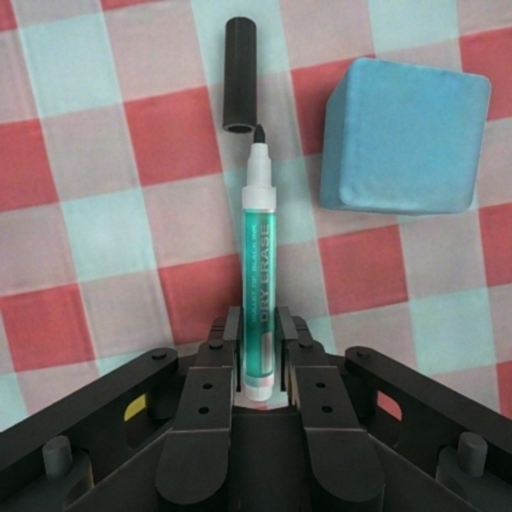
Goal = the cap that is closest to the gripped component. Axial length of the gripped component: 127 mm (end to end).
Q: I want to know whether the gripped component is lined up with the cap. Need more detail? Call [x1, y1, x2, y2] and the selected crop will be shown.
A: [190, 80, 310, 200]
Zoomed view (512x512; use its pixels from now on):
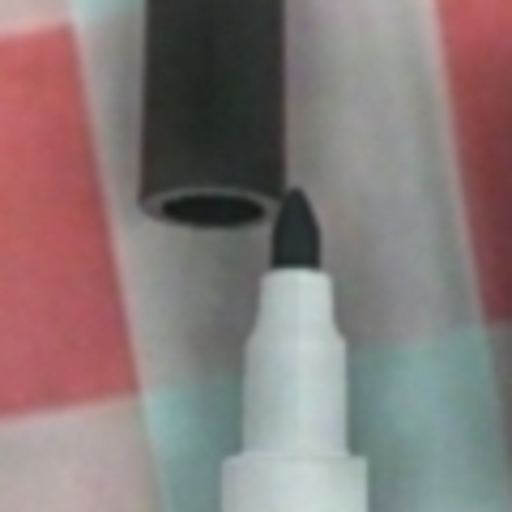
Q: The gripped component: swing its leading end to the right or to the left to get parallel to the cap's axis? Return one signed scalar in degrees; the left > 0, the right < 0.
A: -1
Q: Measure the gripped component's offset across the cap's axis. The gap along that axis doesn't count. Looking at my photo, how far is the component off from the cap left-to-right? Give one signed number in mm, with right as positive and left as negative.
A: +8.5 mm
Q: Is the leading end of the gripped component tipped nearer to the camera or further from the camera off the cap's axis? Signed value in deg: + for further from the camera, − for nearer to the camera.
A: -5
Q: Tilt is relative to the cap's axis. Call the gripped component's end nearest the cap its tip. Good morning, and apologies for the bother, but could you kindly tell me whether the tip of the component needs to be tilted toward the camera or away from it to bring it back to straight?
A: Away
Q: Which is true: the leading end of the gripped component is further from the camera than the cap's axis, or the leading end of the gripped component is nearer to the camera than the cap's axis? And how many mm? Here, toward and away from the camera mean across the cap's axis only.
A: 10.0 mm nearer
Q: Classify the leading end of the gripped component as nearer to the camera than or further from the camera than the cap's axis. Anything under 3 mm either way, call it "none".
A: Nearer
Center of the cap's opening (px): [213, 209]
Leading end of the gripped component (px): [296, 188]
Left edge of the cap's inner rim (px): [161, 208]
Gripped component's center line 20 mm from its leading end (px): [295, 394]
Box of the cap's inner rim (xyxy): [162, 194, 264, 224]
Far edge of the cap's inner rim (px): [214, 224]
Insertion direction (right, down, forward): [0.02, -0.99, -0.10]
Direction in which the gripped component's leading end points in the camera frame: [0.00, -0.98, -0.19]
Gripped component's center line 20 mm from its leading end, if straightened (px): [292, 392]
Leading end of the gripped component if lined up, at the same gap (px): [213, 215]
